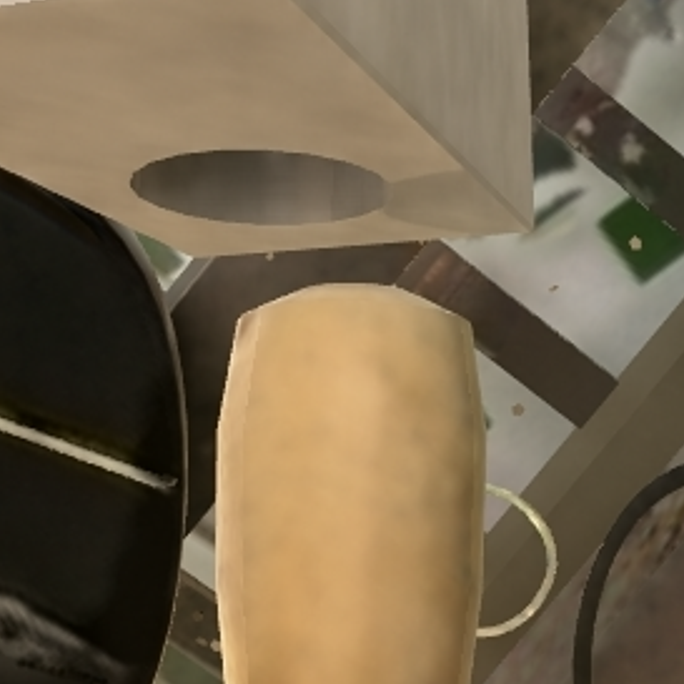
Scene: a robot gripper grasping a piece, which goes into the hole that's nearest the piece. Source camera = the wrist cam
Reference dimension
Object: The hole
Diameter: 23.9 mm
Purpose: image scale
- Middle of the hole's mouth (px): [261, 190]
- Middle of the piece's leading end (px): [355, 295]
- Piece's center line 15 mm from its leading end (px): [351, 476]
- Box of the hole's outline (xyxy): [130, 149, 393, 224]
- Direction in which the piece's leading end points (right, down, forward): [0.03, -0.93, 0.36]
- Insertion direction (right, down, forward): [0.03, -0.93, 0.36]
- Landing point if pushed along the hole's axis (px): [357, 184]
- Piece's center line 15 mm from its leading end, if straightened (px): [352, 476]
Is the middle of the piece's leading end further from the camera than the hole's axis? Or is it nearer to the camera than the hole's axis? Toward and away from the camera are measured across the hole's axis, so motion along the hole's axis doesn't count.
Nearer
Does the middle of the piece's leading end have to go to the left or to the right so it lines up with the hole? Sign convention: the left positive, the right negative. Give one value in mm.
8.6
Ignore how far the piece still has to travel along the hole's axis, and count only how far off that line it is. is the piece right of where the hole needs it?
yes
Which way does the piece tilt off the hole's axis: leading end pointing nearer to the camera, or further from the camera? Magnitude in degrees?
0°
